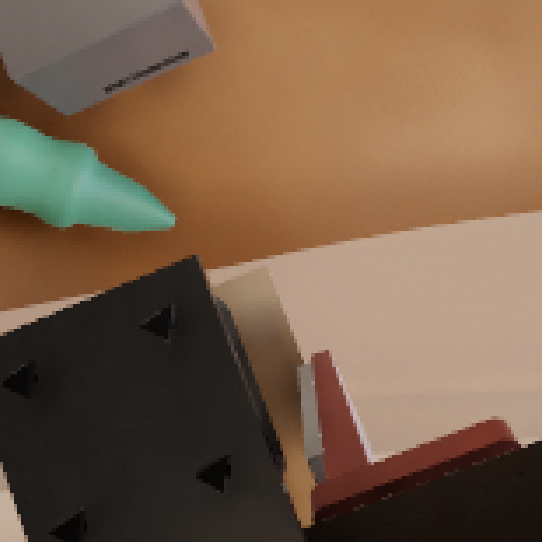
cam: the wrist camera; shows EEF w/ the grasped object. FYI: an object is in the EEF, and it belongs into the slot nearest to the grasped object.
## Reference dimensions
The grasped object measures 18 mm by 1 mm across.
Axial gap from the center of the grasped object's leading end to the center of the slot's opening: 47.6 mm
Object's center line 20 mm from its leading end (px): (260, 371)
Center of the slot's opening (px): (144, 72)
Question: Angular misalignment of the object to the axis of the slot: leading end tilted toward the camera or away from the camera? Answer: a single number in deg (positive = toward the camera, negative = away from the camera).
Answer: 0
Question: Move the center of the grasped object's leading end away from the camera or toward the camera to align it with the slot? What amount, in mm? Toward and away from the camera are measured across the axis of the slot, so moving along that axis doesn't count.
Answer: 3.4 mm toward
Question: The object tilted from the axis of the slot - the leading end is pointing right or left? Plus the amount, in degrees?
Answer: 0 degrees
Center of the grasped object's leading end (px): (226, 281)
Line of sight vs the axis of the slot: 68 degrees
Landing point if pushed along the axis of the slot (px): (148, 78)
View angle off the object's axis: 81 degrees
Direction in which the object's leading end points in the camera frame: [-0.36, -0.92, 0.14]
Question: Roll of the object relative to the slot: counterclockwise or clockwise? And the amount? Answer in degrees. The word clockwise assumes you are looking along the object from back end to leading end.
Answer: 7 degrees clockwise
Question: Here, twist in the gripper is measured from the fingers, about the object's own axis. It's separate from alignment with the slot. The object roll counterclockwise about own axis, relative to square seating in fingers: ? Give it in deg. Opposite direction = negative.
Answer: -5
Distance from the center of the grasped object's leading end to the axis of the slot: 3.4 mm
